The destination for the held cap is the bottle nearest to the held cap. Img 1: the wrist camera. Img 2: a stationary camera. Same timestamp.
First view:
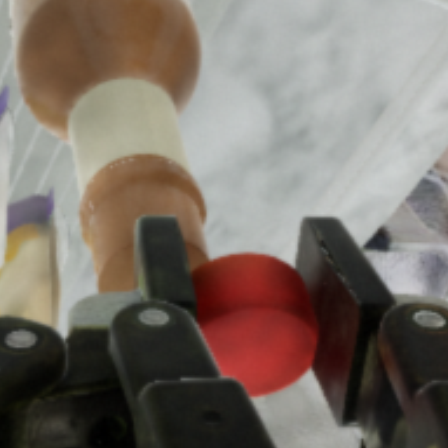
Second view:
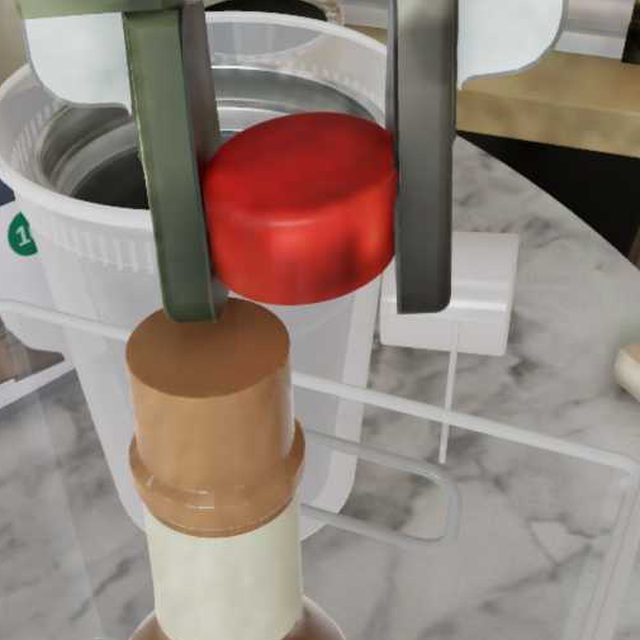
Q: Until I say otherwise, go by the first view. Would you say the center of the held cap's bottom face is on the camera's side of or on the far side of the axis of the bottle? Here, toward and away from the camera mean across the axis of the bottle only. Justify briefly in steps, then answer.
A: The first view: leading end at [238, 303], bottle at [155, 282]
The second view: leading end at [304, 246], bottle at [206, 344]
Let g be the gap along the axis, d the offset away from the first view's camera, and s the offset to the right in the first view
s ≈ 14.1 mm
In the first view it looks 6.5 mm out along the axis: 0.69 g + 0.72 d - 0.04 s = 6.5
In the second view it looks 11.0 mm out along the axis: 0.79 g - 0.6 d + 0.06 s = 11.0
Solving: g = 11.8 mm, d = -1.5 mm
=> camera's side

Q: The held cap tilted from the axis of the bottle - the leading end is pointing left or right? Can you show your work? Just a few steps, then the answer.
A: Leading end at [238, 303]
10 mm back along its center line: [245, 344]
If it were straight, that would be at [249, 344]
The difference has a component of 4.1 px left
At about 5.86 px/mm, that's 4.1 / 5.86 = 0.7 mm
Its back end leans asin(0.7 / 10) = 4° that way, so its leading end points right
=> right
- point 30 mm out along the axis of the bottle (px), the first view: [176, 402]
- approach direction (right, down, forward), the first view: [-0.06, -0.67, 0.74]
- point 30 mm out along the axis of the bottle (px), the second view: [183, 132]
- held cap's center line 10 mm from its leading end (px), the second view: [297, 176]
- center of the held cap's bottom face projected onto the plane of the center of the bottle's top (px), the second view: [306, 320]
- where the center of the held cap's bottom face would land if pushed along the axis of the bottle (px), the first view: [226, 261]

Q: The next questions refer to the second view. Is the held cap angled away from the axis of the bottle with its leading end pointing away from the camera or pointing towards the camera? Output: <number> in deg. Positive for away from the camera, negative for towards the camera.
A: 0
